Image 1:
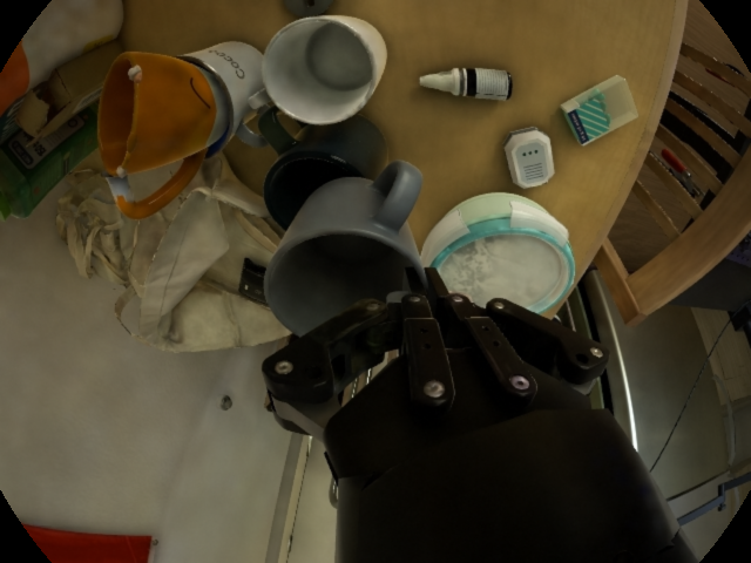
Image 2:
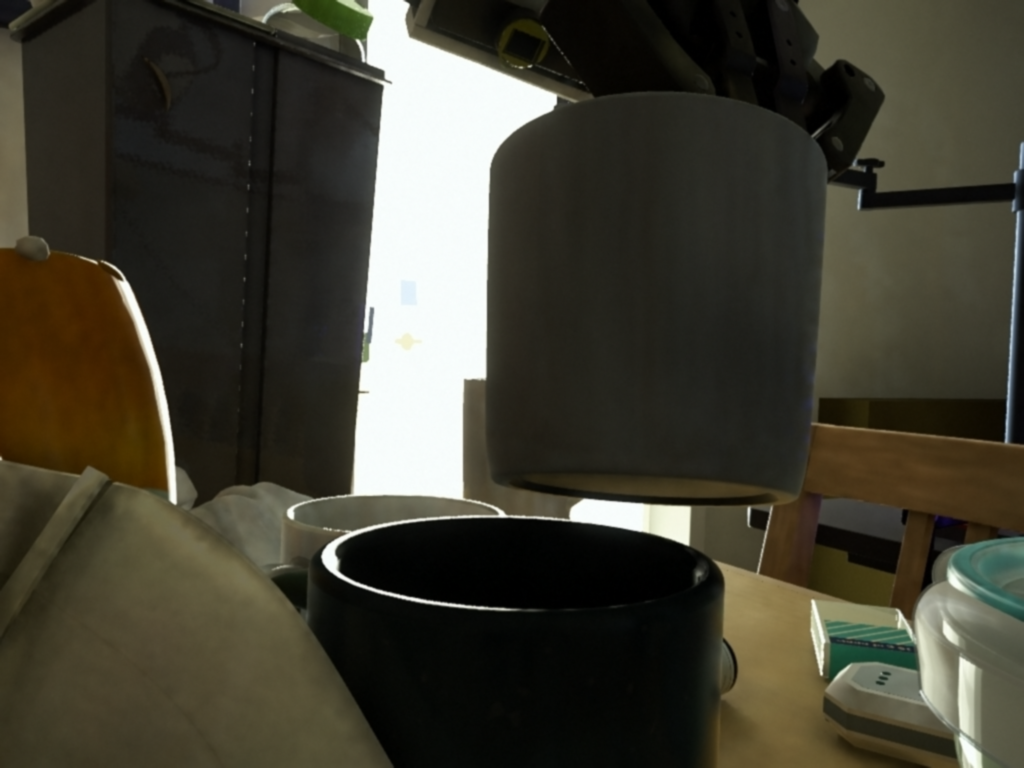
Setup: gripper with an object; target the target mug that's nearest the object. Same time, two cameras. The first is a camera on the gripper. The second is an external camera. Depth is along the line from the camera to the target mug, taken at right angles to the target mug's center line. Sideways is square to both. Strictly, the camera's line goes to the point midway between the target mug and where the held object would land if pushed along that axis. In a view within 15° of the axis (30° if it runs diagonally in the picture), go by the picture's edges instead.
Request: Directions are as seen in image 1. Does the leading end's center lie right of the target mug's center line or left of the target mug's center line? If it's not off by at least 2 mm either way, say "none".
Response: right
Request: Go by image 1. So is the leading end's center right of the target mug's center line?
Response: yes
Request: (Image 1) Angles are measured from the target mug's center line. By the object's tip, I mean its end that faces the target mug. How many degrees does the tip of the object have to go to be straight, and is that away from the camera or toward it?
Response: 14°, toward the camera
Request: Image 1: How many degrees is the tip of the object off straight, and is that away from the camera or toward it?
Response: 14°, away from the camera
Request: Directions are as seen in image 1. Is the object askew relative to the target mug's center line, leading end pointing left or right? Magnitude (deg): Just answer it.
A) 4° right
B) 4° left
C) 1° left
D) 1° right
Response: B
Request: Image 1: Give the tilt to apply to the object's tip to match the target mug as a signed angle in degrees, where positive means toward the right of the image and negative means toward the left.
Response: +4°
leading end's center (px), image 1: (352, 222)
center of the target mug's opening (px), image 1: (316, 205)
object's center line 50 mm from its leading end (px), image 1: (348, 262)
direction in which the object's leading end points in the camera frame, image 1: [-0.01, -0.65, 0.76]
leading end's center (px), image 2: (640, 492)
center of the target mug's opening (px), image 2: (516, 553)
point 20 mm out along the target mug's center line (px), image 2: (519, 468)
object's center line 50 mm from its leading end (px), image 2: (648, 301)
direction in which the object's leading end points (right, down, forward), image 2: [-0.08, 0.97, -0.21]
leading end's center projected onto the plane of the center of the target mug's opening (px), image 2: (637, 546)
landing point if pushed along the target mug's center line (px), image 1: (356, 211)
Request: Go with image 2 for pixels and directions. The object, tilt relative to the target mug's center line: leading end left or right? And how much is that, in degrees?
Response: left, 1°
